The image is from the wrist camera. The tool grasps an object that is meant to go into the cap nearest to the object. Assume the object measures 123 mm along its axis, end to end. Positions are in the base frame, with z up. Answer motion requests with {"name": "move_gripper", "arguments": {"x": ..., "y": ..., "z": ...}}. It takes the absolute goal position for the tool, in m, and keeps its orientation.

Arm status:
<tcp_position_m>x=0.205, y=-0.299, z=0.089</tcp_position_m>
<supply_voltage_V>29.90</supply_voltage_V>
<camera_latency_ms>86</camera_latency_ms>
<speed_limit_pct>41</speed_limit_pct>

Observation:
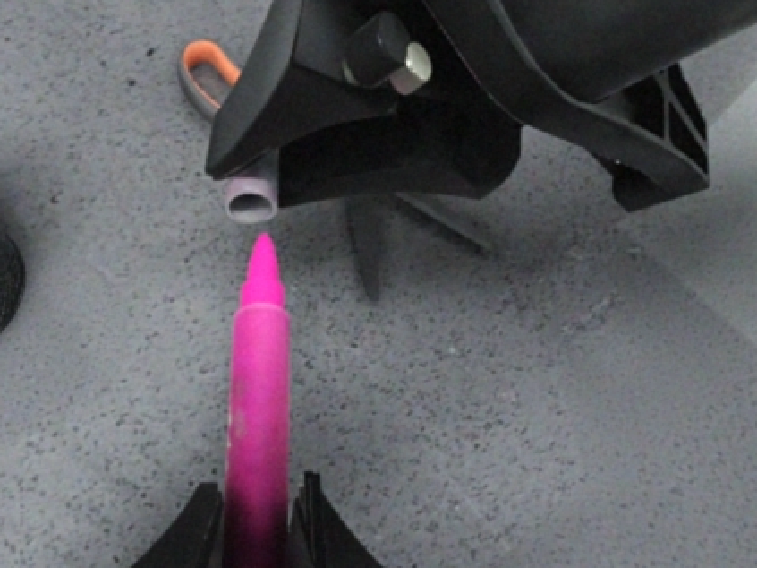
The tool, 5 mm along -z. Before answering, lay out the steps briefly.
Now at x=0.205, y=-0.299, z=0.089
Move by x=0.000, y=0.000, z=-0.005
x: 0.205 + 0.000 = 0.205
y: -0.299 + 0.000 = -0.299
z: 0.089 - 0.005 = 0.084
Answer: {"name": "move_gripper", "arguments": {"x": 0.205, "y": -0.299, "z": 0.084}}
